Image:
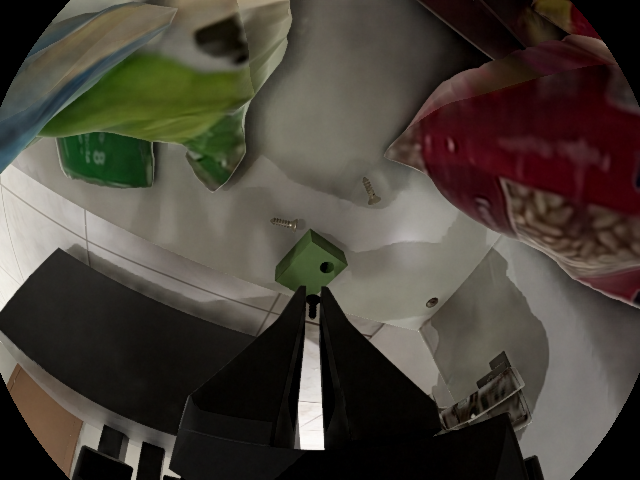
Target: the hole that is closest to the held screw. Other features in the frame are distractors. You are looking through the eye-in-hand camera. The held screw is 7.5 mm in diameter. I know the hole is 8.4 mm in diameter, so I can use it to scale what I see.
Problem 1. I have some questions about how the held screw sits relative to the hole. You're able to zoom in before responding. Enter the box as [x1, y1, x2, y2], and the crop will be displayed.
[250, 240, 350, 340]
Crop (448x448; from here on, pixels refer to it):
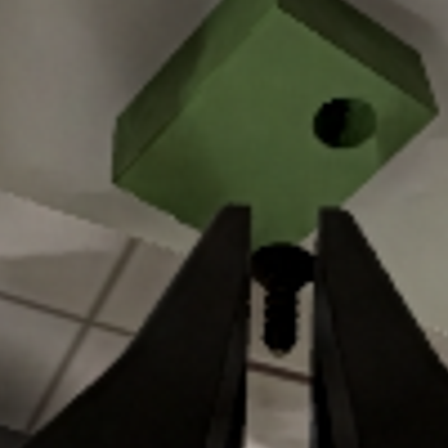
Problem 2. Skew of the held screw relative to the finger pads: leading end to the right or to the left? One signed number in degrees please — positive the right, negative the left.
+0.4
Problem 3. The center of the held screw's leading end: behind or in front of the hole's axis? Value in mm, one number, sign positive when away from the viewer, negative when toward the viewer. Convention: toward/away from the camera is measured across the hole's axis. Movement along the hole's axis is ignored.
-1.9
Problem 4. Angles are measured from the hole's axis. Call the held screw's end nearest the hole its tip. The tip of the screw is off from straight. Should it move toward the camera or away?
away
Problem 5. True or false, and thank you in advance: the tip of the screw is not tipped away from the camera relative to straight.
True
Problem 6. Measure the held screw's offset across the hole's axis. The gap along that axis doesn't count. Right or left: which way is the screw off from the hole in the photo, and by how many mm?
Left, 9.8 mm
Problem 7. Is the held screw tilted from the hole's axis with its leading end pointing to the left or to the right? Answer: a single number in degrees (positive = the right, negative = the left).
+7.0
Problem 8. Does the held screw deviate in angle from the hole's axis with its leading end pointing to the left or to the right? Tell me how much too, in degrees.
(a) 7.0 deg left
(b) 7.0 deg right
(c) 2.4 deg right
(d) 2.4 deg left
b
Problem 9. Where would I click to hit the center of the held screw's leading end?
[282, 263]
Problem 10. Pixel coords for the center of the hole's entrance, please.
[345, 123]
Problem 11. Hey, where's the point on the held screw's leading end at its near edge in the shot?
[277, 240]
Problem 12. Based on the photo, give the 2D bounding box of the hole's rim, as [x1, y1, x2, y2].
[312, 96, 378, 149]
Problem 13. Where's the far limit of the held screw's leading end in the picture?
[287, 284]
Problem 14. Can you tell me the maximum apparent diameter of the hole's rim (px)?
67
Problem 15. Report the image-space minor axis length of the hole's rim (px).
52
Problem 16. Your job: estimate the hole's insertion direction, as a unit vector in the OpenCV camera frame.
[-0.10, -0.51, 0.85]
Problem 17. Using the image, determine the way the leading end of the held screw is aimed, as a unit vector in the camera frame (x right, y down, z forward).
[0.01, -0.60, 0.80]
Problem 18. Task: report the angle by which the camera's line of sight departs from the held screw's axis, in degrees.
51.1
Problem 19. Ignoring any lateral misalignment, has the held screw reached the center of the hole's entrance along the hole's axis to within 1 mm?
no
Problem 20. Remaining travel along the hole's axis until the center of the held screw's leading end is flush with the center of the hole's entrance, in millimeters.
24.9 mm
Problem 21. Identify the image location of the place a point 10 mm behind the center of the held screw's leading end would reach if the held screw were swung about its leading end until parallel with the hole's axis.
[291, 331]
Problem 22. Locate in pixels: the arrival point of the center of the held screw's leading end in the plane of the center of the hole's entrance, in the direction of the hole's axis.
[266, 124]
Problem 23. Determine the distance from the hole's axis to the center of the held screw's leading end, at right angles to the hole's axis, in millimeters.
10.0
